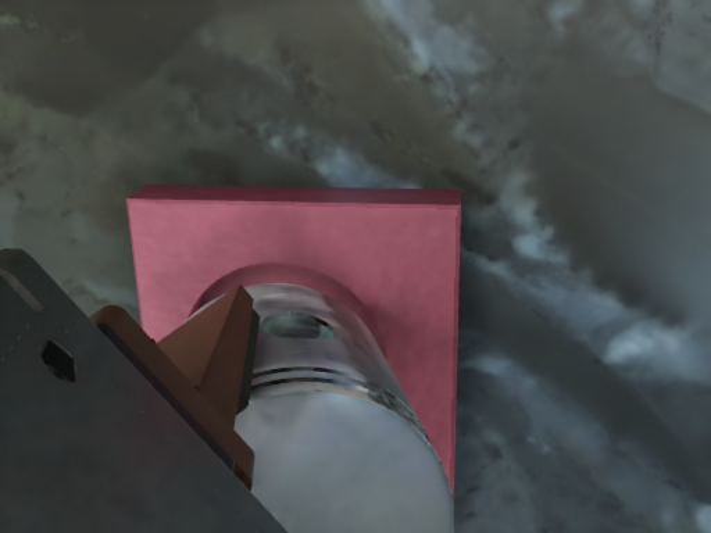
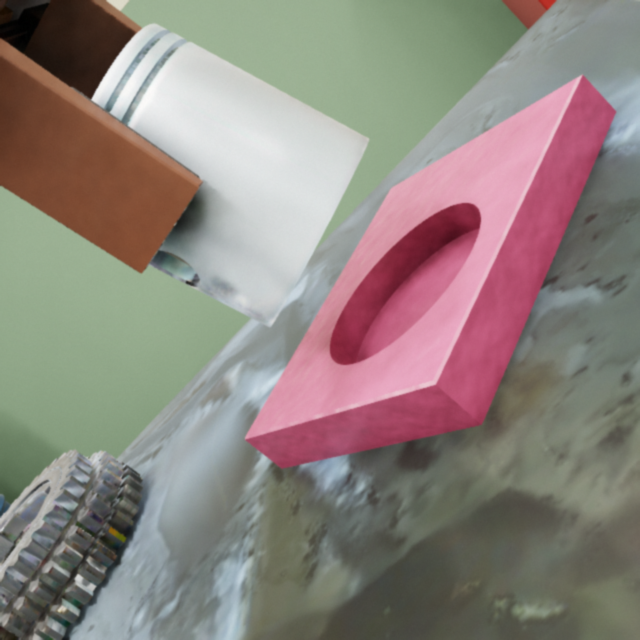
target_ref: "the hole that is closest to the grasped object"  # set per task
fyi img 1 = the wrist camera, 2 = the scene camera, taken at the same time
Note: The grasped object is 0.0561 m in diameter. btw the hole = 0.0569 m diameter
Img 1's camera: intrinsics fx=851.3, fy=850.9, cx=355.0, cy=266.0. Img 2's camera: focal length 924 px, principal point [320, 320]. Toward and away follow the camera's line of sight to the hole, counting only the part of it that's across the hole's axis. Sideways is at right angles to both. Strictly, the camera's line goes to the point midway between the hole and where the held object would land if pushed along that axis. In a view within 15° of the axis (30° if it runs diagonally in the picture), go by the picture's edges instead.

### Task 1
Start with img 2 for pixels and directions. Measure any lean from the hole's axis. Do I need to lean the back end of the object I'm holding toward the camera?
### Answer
Yes.

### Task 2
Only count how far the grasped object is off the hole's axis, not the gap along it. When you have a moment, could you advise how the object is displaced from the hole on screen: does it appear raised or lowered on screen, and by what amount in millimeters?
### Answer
Lowered, 5.4 mm

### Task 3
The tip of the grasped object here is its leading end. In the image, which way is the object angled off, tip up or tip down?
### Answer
Tip up

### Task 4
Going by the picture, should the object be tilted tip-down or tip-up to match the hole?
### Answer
tip-down
